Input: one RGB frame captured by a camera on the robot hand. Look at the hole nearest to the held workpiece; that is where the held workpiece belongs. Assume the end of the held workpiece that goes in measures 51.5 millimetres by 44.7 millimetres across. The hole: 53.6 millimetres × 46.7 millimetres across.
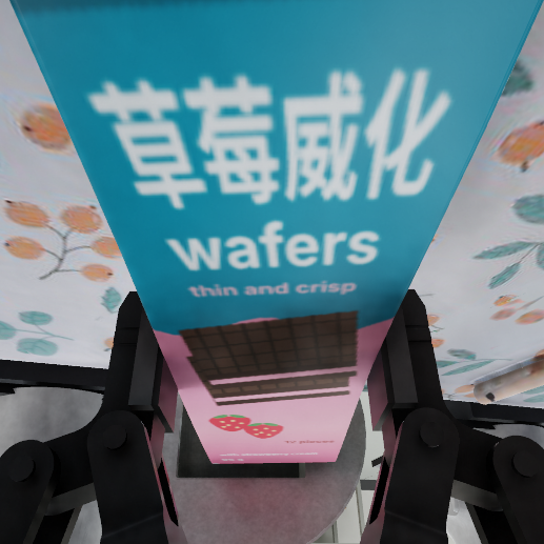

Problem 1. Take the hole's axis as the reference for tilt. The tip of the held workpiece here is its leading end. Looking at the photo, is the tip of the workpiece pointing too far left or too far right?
It's pointing too far right.
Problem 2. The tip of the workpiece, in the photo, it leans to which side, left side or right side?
right
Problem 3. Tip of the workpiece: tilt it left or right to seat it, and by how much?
Left by 7°
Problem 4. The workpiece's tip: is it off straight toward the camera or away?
Away, by 3°.
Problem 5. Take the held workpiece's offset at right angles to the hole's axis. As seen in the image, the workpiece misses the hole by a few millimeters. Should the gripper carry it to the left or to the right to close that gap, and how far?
To the left, 11.1 mm
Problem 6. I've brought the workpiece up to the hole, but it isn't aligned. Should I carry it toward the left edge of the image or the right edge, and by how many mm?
The left edge, 11.1 mm
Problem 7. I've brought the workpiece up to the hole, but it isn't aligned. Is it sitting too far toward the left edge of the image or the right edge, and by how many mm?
The right edge, 11.1 mm
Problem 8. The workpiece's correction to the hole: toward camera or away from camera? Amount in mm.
Toward camera, 7.5 mm.
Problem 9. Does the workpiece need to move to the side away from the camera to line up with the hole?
No
